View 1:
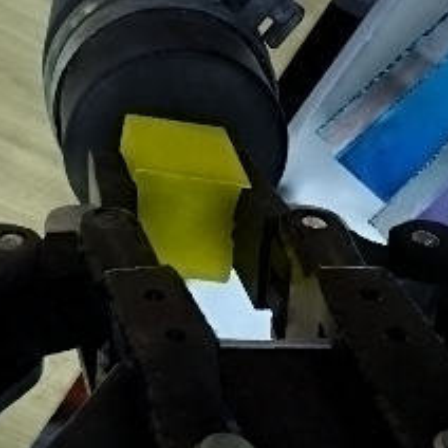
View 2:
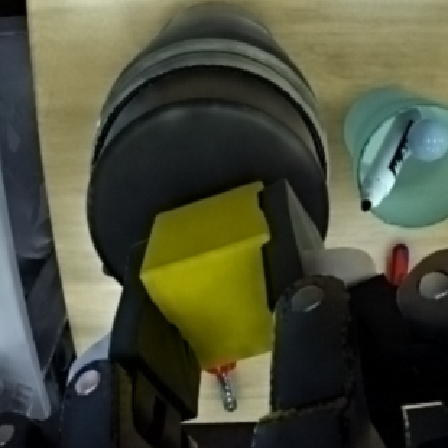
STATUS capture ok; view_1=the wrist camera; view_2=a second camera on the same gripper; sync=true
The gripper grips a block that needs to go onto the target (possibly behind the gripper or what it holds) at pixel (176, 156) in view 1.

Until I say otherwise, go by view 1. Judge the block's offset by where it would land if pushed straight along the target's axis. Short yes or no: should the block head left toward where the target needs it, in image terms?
No

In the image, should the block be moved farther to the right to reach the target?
Yes

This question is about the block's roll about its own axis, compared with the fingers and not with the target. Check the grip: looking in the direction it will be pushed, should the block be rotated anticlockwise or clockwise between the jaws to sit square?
It should be rotated anticlockwise between the jaws.

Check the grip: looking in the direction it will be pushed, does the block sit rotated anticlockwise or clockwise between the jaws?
It sits rotated clockwise between the jaws.

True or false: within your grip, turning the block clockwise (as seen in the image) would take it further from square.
True

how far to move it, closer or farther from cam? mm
farther, 4.3 mm
